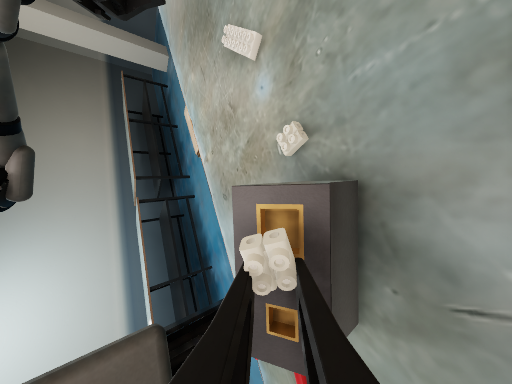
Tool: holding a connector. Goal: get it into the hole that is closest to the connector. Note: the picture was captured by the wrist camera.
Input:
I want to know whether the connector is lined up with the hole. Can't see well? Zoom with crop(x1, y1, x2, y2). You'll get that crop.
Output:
crop(210, 190, 330, 310)
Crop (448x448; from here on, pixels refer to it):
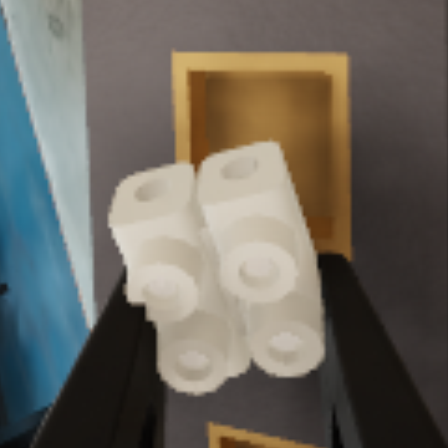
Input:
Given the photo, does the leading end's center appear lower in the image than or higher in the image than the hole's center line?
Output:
lower
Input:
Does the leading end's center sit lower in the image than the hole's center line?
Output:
yes
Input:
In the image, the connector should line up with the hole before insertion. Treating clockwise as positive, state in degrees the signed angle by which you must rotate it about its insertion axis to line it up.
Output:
+14°
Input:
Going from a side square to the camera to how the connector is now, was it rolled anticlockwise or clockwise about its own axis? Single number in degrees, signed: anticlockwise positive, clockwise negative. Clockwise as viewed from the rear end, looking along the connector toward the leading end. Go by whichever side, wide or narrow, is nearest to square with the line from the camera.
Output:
18
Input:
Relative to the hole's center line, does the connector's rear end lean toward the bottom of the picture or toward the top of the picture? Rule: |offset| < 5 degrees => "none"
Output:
down
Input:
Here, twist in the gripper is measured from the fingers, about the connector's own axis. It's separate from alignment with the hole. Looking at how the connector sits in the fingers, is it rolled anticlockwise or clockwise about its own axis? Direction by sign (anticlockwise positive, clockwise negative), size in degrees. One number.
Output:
15
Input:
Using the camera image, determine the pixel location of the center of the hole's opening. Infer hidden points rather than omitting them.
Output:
(258,152)
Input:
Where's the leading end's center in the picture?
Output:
(226,235)
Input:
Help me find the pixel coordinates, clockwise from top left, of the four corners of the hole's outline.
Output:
(187,69), (330,72), (334,240), (192,224)
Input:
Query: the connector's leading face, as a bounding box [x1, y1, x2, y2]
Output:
[121, 138, 328, 321]
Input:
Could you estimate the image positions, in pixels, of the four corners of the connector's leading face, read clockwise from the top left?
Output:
(121,177), (277,138), (328,291), (181,321)
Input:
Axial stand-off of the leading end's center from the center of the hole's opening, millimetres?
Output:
16.2 mm
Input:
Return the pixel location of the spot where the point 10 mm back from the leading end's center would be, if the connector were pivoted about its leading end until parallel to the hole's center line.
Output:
(202,269)
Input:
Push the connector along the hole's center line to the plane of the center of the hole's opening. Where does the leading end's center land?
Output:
(256,193)
